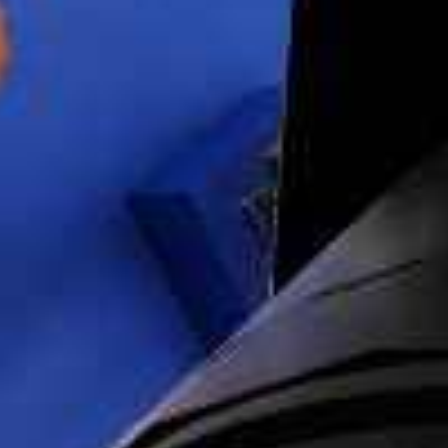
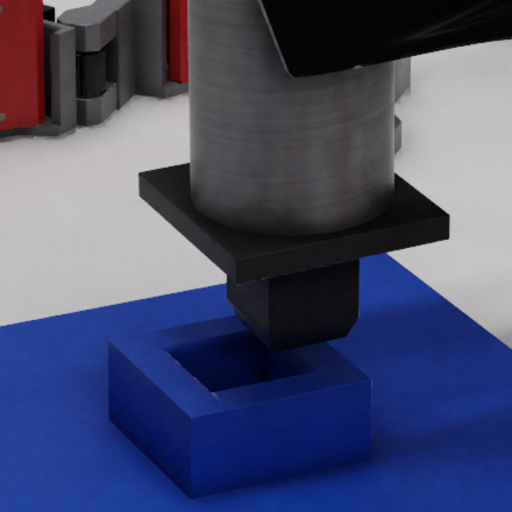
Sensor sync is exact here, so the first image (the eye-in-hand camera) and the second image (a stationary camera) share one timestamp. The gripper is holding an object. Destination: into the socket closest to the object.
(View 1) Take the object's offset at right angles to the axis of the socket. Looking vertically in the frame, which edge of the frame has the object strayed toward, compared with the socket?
The top edge

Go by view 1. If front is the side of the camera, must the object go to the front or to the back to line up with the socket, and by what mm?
To the back, 11 mm.

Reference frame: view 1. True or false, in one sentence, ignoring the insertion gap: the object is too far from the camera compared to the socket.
False, it is not too far from the camera.

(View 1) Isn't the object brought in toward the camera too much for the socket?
Yes

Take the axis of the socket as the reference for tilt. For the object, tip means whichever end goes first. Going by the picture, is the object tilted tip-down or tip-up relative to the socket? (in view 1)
tip-down
